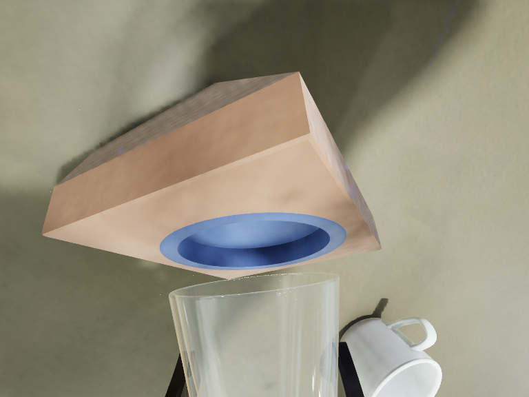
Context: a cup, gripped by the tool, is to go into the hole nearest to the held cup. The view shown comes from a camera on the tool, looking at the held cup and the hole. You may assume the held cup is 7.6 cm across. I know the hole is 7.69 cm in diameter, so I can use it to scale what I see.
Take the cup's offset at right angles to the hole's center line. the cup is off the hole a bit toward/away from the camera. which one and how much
toward, 8.5 mm
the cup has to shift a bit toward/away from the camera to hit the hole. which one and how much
away, 8.5 mm
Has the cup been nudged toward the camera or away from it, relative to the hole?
Toward it
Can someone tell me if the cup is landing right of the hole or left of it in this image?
It's landing left of it.
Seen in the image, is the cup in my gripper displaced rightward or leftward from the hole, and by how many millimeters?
Leftward, 1.0 mm
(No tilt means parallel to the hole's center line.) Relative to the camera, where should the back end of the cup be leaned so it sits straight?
Toward the camera
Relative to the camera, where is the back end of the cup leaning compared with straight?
Away from the camera
